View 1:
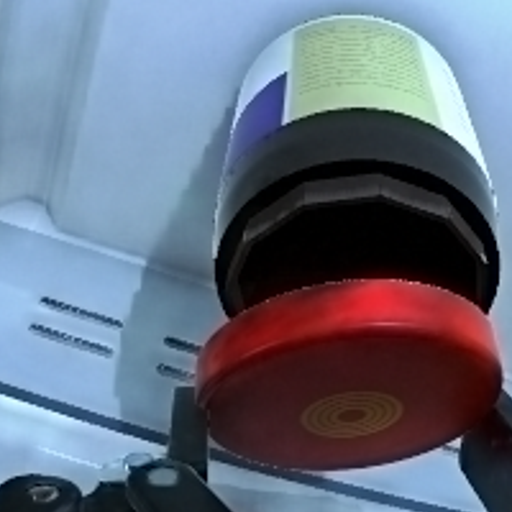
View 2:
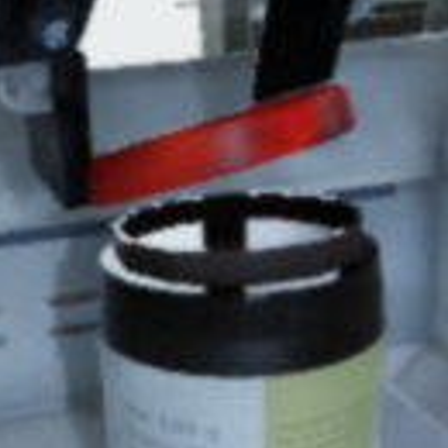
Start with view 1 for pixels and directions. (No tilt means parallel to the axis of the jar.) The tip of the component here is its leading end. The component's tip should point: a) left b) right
b
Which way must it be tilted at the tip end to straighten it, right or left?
right
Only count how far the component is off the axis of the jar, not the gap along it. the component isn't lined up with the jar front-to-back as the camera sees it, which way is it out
back, away from the camera
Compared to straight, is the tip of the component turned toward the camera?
Yes
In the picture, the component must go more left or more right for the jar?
More right
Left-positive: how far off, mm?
2 mm
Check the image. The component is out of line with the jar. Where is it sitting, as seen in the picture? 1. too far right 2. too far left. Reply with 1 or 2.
2
